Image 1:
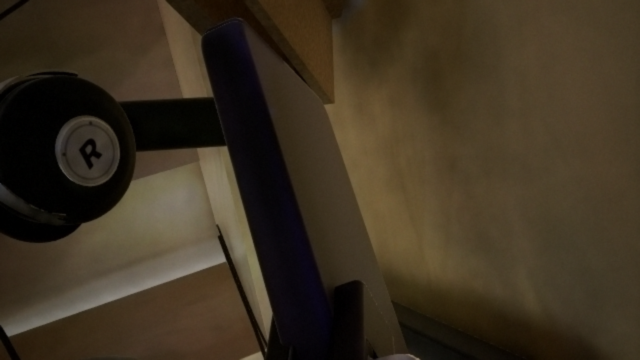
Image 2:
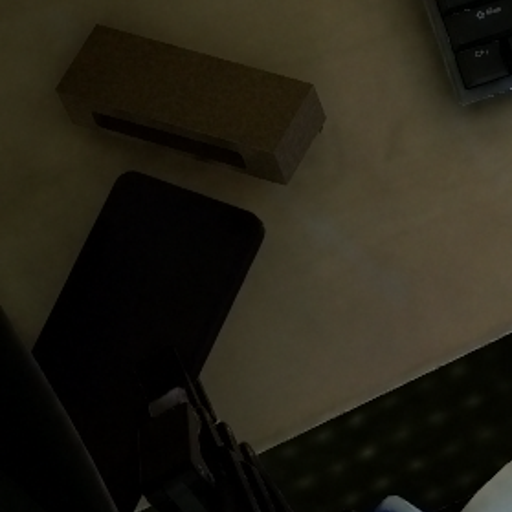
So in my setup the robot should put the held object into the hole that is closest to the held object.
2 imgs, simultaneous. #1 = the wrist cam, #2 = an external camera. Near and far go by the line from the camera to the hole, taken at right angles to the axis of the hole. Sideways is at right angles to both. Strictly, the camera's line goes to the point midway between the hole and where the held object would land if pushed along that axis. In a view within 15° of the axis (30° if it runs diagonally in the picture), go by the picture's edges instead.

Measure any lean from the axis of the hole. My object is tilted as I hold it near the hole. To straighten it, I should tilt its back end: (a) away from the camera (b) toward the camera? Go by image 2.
b

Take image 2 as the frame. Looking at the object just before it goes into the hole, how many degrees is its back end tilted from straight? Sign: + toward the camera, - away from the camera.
-15°

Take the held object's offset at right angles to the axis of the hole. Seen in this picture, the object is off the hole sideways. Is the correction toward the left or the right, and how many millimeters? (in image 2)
Toward the left, 25.1 mm

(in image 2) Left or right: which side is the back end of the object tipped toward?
Right

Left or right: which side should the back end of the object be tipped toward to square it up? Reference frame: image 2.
Left
